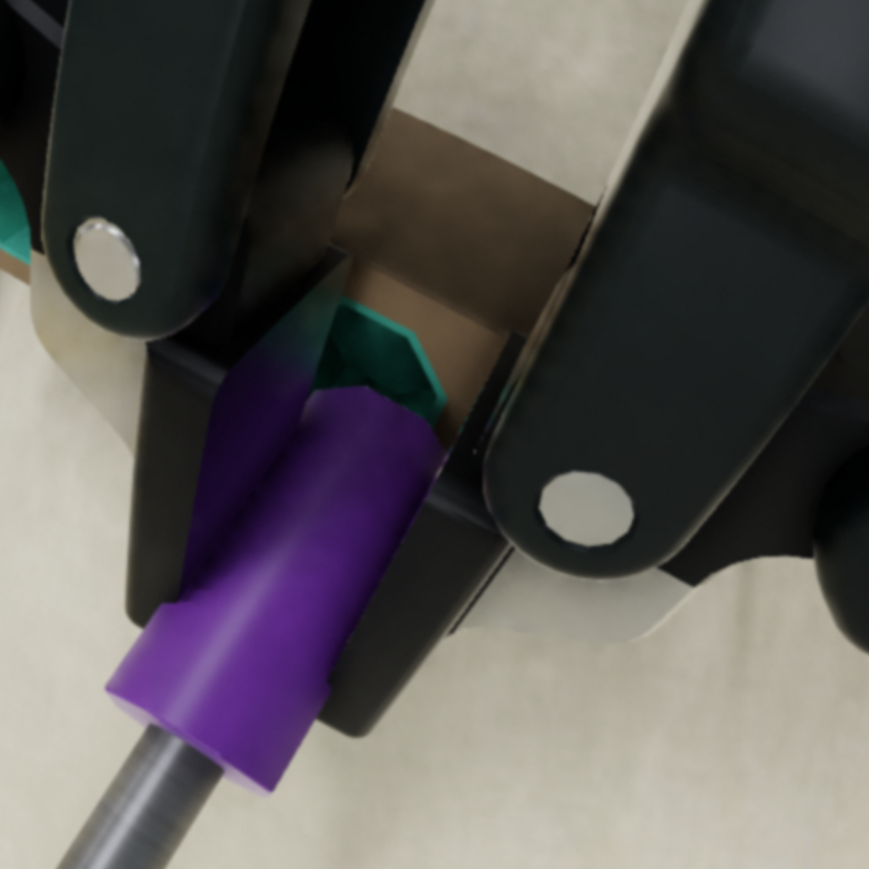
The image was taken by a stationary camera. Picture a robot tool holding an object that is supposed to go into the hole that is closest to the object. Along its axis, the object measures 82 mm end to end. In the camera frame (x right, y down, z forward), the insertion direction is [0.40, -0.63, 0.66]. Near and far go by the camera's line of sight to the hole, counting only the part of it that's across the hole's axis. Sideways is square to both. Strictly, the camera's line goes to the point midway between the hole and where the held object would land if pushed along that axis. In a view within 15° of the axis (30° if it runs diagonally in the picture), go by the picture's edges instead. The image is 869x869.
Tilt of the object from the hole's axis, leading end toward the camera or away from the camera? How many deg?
toward, 8°

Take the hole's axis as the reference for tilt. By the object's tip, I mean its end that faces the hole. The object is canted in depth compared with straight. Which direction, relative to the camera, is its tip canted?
Toward the camera

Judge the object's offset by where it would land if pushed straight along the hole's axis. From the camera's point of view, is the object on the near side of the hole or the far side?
The far side.

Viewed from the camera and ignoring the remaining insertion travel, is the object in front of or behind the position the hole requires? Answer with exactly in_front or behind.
behind
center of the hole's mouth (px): (354, 379)
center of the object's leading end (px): (379, 443)
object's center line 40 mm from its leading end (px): (174, 768)
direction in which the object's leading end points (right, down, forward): [0.44, -0.71, 0.54]
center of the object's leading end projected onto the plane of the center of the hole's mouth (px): (394, 421)
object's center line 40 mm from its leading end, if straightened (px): (175, 758)
